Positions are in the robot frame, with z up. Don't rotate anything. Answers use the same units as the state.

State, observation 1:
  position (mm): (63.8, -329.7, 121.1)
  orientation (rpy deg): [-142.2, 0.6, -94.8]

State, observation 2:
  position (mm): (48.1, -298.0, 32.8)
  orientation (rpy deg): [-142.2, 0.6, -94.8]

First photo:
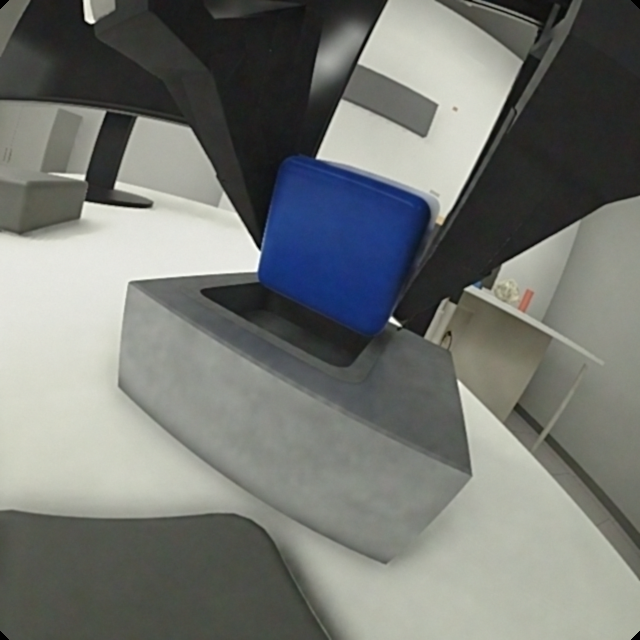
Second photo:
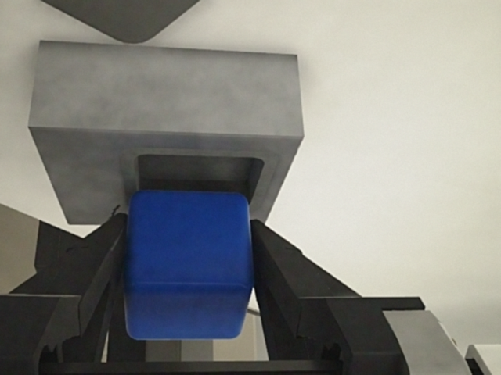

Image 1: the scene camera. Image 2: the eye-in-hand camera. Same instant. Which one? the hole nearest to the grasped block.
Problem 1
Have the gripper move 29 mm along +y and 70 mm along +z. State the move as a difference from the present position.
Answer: (0.0, 29.0, 70.0)
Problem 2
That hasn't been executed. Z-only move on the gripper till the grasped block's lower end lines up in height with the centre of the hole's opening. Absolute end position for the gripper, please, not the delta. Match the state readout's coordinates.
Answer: (48.1, -298.0, 26.9)
